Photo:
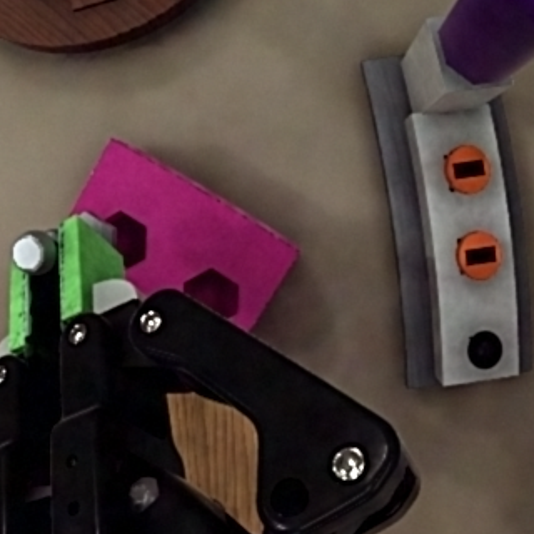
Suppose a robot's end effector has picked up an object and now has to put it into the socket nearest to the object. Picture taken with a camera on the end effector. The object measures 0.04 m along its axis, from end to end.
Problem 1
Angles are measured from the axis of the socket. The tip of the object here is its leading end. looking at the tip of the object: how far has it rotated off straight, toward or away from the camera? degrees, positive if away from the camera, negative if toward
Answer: -4°
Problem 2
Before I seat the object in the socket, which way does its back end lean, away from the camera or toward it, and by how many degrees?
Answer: Away from the camera, by 4 degrees.
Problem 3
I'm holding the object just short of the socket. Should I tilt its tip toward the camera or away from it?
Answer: Away from the camera.
